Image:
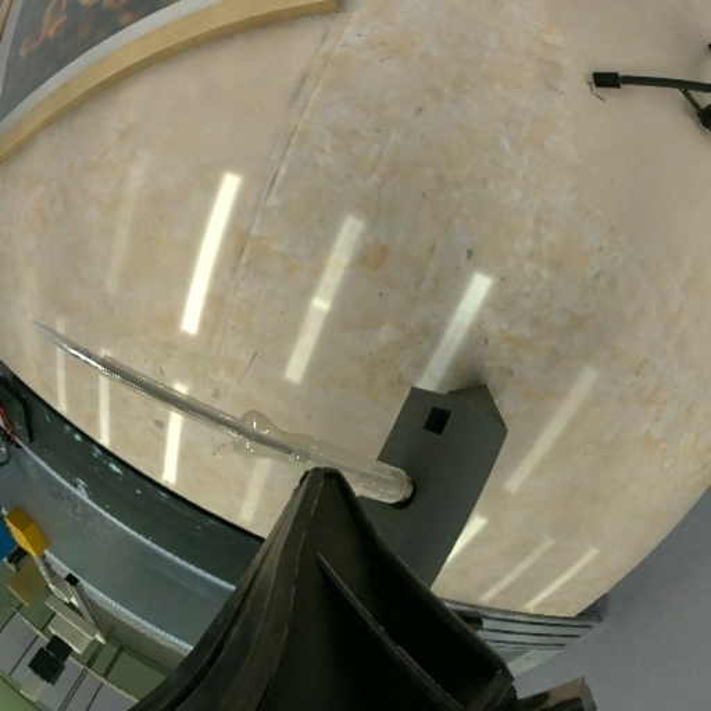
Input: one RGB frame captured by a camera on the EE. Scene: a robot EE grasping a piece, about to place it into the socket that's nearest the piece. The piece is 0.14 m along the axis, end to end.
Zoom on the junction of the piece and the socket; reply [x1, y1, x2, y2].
[270, 380, 450, 560]
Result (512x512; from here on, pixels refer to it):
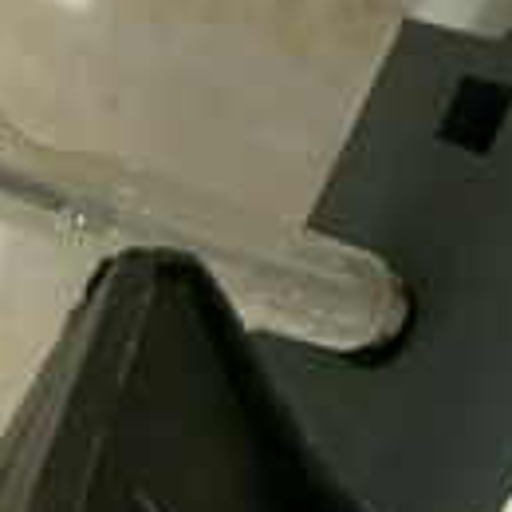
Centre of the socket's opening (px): (376, 320)
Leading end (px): (377, 308)
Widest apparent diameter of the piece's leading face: 85 px
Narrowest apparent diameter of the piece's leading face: 66 px
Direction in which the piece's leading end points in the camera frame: [0.69, 0.45, 0.56]
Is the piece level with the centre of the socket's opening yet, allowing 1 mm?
No
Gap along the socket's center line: 5.6 mm
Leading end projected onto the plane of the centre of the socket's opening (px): (400, 316)
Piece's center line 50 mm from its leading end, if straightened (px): (109, 203)
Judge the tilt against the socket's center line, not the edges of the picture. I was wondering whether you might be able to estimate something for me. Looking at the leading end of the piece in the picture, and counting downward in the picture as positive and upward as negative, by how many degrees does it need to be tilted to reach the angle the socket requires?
+2°
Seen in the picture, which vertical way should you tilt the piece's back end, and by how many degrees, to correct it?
Up, 2°
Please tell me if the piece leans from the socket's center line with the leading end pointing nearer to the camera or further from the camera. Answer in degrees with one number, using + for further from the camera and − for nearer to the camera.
1
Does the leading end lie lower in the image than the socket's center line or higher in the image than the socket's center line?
Higher
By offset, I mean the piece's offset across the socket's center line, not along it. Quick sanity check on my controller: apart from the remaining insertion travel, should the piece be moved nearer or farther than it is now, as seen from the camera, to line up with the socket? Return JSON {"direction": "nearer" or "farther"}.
{"direction": "farther"}
